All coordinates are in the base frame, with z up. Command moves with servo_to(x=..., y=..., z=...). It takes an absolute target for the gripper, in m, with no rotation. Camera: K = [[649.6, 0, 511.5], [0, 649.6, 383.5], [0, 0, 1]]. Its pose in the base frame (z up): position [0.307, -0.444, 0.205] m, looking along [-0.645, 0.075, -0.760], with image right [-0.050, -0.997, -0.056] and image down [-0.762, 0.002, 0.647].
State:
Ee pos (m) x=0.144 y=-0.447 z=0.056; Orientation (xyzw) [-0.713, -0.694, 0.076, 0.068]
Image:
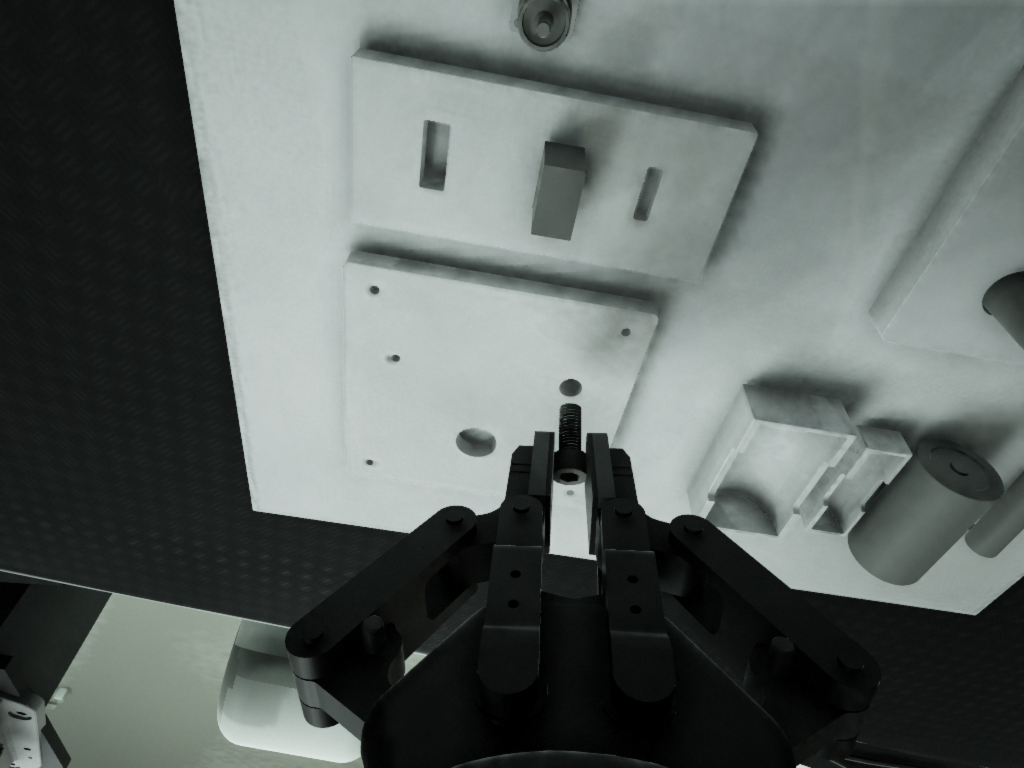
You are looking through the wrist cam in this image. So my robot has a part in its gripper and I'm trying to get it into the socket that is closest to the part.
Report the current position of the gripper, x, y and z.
x=0.144 y=-0.447 z=0.056

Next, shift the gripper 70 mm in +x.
servo_to(x=0.214, y=-0.447, z=0.056)

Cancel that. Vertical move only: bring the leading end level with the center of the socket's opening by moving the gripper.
servo_to(x=0.144, y=-0.447, z=0.039)
